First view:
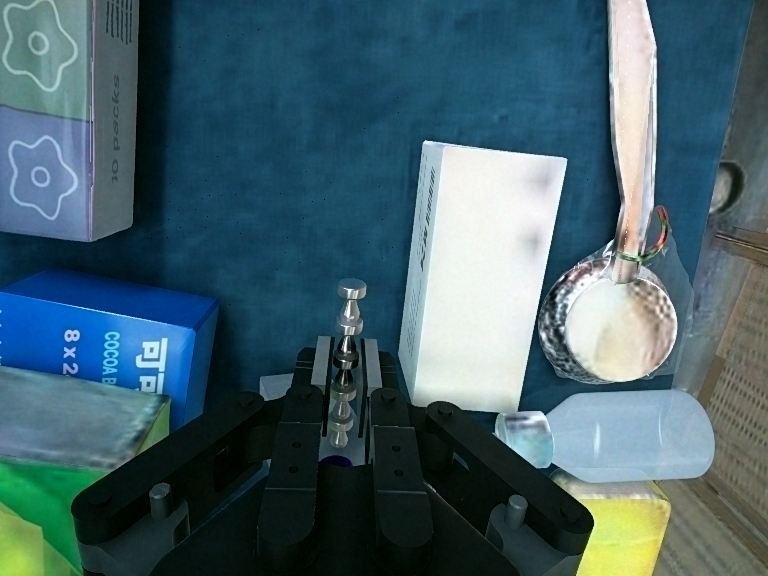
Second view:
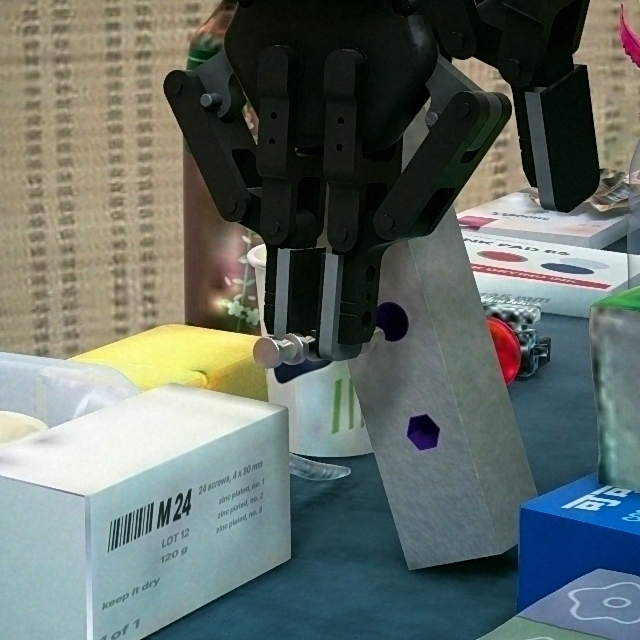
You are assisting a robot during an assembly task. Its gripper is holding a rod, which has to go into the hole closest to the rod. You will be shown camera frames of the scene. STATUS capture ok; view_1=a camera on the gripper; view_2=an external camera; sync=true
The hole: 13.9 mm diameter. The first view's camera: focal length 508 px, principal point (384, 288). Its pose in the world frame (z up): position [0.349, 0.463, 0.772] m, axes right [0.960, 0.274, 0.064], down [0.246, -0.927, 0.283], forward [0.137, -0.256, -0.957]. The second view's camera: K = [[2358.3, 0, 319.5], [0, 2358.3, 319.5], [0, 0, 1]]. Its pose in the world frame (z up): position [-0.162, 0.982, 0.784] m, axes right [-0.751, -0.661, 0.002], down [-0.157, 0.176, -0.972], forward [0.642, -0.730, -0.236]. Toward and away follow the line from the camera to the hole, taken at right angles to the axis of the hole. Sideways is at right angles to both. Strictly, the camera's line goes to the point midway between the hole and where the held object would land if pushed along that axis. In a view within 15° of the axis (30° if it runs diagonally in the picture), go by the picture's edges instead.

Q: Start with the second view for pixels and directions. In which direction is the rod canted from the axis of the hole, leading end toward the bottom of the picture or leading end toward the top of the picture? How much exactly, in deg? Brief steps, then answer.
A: Leading end at (378, 335)
50 mm back along its center line: (308, 346)
If it were straight, that would be at (309, 365)
The difference has a component of 18.1 px toward the top of the picture
At about 2.85 px/mm, that's 18.1 / 2.85 = 6.4 mm
Its back end leans asin(6.4 / 50) = 7° that way, so its leading end points toward the bottom of the picture
Answer: down, 7 degrees

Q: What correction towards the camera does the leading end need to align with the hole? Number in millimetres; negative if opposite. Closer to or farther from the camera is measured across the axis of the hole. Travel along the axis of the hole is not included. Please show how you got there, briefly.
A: The second view: leading end at (378, 335), hole at (390, 321)
The first view: leading end at (338, 444), hole at (335, 465)
Let g be the gap along the axis, d the offset away from the second view's camera, and s the offset downward in the second view
s ≈ 2.9 mm
In the second view it looks 6.3 mm out along the axis: 0.52 g + 0.86 d = 6.3
In the first view it looks 8.9 mm out along the axis: 0.81 g + 0.27 d + 0.51 s = 8.9
Solving: g = 8.4 mm, d = 2.2 mm
Answer: 2.2

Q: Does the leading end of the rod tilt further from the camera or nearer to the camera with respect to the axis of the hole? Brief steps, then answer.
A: Leading end at (378, 335)
50 mm back along its center line: (308, 346)
If it were straight, that would be at (309, 365)
The difference has a component of 6.0 px nearer to the camera
At about 2.38 px/mm, that's 6.0 / 2.38 = 2.5 mm
Its back end leans asin(2.5 / 50) = 3° that way, so its leading end points further from the camera
Answer: further

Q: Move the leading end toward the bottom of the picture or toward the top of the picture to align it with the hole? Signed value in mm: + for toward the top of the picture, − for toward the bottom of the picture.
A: 2.9
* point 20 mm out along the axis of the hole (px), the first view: (338, 425)
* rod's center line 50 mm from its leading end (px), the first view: (346, 347)
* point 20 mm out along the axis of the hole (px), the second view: (364, 333)
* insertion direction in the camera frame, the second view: [0.50, -0.20, 0.84]
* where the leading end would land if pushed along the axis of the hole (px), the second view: (389, 331)
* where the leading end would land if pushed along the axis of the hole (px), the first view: (337, 460)

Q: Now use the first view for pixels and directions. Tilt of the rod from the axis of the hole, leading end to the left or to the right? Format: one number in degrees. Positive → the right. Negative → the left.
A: -1

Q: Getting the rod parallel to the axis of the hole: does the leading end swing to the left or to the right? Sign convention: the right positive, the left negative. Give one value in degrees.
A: 1
